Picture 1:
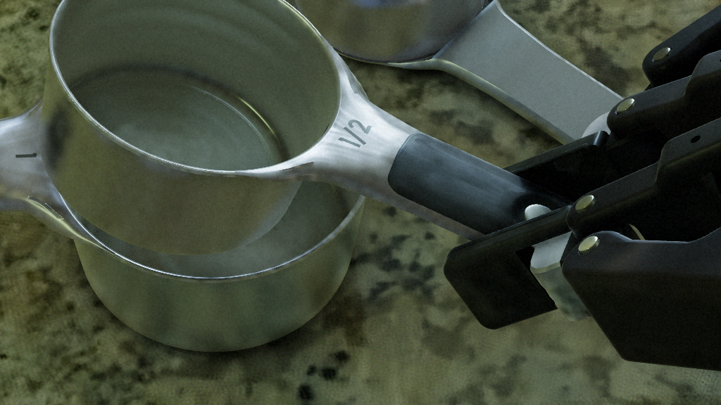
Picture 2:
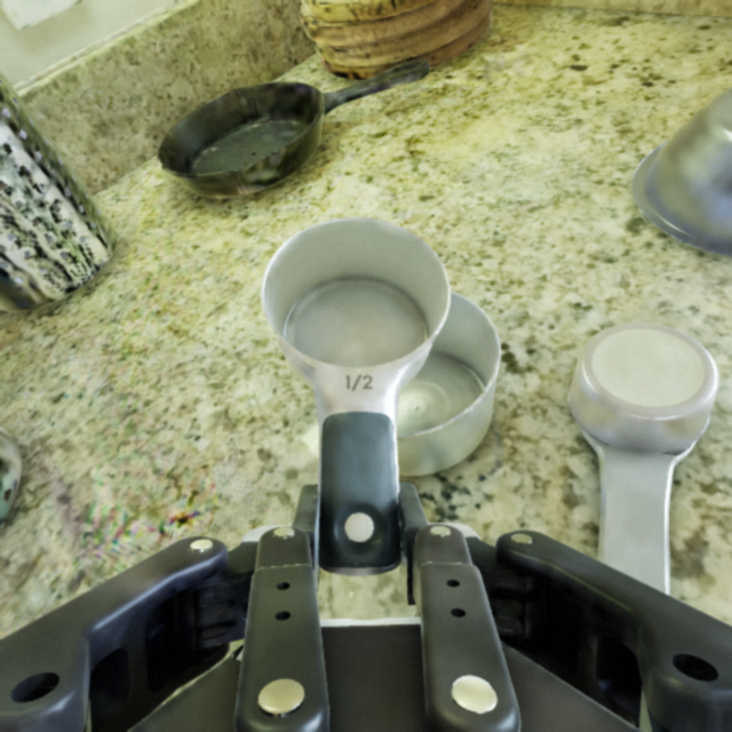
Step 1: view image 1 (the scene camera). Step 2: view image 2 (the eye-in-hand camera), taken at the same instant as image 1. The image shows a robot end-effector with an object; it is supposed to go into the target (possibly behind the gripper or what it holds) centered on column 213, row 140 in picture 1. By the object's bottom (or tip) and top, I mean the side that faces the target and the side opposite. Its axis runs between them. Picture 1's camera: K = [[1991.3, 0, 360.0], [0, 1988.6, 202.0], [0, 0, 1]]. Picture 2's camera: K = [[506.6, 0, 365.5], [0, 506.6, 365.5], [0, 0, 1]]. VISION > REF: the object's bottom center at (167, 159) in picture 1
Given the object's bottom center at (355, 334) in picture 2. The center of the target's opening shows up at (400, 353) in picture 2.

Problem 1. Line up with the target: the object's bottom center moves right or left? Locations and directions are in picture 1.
Right
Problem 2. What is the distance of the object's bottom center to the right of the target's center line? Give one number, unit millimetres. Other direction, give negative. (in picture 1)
-12.1
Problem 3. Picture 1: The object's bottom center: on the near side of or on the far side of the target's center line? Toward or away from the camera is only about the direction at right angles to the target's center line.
Near side
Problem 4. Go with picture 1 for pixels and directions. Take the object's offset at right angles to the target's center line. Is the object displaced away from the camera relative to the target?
No
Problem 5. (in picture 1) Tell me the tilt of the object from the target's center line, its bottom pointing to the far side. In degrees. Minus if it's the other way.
-8
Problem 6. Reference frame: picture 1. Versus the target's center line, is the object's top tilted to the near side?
No
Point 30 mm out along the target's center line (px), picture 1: (210, 69)
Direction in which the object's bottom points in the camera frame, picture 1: [-0.29, 0.66, 0.69]
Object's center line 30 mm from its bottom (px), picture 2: (356, 294)
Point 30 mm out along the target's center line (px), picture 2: (387, 306)
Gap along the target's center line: 11.9 mm
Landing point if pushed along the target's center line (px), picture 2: (362, 351)
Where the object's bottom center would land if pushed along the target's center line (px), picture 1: (168, 186)
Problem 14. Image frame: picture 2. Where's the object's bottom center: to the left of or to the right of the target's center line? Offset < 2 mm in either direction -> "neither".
Left
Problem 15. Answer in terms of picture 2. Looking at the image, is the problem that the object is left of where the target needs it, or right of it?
It's left of it.
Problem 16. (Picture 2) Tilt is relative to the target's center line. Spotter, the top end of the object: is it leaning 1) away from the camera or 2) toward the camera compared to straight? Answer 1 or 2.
2
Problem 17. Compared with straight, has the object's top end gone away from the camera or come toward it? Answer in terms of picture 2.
Toward
